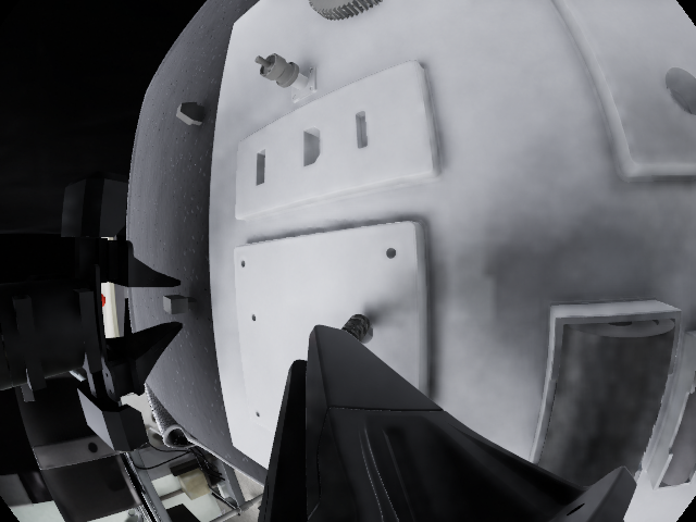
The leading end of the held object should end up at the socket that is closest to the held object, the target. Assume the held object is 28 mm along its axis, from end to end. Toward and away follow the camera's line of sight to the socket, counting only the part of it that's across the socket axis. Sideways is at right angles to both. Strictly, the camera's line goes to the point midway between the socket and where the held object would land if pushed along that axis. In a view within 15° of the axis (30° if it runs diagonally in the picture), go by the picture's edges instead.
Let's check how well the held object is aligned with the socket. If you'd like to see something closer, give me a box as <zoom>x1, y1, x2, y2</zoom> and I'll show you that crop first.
<zoom>320, 280, 430, 390</zoom>
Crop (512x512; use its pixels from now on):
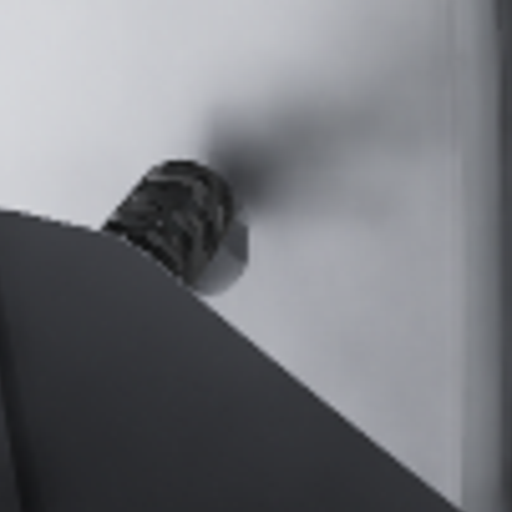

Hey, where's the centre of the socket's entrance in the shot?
(200, 241)

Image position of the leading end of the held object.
(186, 203)

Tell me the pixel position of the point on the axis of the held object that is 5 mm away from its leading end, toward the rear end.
(166, 231)

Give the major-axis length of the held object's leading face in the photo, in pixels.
103 px

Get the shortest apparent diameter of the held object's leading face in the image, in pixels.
86 px

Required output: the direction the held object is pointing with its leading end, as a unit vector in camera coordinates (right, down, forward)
[0.34, -0.24, 0.91]

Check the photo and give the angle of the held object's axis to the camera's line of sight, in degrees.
32°

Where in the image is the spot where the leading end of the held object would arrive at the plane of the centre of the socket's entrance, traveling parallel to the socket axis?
(208, 196)

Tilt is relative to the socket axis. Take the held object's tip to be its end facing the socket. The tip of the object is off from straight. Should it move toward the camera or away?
toward

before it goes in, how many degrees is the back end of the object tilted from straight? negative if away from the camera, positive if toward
+9°

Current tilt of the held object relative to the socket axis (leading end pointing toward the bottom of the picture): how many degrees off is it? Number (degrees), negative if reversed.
-18

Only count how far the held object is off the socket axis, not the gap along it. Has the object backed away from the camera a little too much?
No

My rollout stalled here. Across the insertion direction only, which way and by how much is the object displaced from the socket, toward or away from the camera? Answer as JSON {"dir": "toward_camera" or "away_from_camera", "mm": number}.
{"dir": "toward_camera", "mm": 2}
